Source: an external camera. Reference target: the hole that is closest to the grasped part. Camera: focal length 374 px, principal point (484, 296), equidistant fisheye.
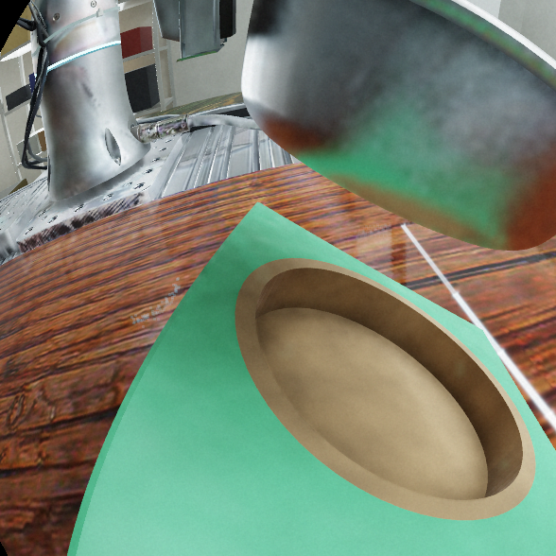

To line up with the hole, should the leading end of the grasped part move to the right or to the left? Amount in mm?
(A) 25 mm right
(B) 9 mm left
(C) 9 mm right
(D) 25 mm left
A
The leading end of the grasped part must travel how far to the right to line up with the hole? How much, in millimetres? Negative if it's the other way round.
25
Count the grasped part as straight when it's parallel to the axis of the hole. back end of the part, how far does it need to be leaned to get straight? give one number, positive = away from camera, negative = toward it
+8°
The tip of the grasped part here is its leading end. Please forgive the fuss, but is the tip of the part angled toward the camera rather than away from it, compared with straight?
No
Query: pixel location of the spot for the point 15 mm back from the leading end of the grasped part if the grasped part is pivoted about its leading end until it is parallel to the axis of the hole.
(440, 102)
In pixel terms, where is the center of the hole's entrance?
(403, 365)
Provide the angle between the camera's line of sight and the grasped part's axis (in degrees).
79 degrees
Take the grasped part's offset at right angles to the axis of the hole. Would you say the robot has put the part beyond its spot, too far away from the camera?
No
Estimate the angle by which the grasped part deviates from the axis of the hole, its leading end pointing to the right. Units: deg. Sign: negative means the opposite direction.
6
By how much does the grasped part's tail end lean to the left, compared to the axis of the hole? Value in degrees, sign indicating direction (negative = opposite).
6
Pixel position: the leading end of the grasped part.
(388, 169)
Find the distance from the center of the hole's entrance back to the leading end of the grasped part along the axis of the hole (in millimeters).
32 mm
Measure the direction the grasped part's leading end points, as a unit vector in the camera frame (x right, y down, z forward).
[-0.53, 0.77, 0.34]
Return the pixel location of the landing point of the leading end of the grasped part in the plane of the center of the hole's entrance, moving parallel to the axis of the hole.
(300, 305)
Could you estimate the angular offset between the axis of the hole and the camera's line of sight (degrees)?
63 degrees
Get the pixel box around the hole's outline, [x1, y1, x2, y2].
[255, 268, 522, 499]
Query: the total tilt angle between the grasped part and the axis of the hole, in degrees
10 degrees
